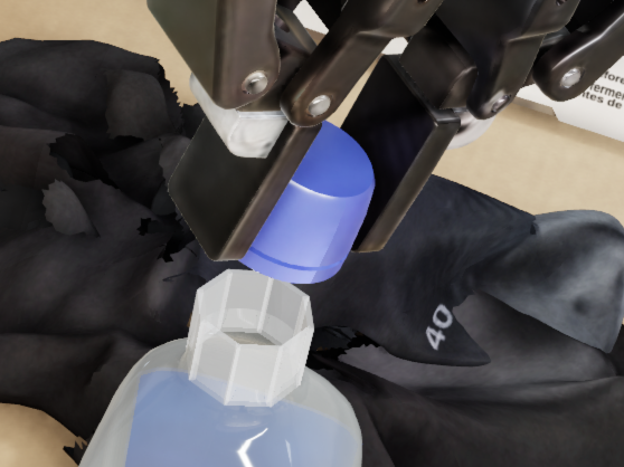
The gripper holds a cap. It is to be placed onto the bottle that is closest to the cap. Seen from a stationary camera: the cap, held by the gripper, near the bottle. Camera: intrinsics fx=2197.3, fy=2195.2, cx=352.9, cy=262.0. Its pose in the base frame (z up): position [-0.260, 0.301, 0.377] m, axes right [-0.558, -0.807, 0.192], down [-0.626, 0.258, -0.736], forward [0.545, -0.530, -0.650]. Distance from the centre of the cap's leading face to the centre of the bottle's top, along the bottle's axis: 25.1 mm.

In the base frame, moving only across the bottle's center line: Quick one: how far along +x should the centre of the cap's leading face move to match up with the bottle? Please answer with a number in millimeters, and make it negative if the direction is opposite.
2.6
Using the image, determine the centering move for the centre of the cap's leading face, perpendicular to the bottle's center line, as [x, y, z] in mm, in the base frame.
[2.6, -2.6, 0.0]
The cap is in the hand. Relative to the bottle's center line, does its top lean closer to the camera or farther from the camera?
Farther
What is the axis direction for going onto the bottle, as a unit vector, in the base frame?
[0.00, 0.00, -1.00]
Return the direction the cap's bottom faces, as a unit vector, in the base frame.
[0.10, 0.22, -0.97]
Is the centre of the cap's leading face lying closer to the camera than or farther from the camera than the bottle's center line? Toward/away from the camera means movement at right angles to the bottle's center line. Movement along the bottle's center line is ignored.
Closer
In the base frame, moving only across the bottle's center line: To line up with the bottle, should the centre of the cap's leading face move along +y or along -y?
-y
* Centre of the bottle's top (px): (255, 309)
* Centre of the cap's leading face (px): (272, 231)
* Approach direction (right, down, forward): [-0.19, 0.74, 0.65]
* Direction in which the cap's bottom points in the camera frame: [-0.42, 0.71, 0.57]
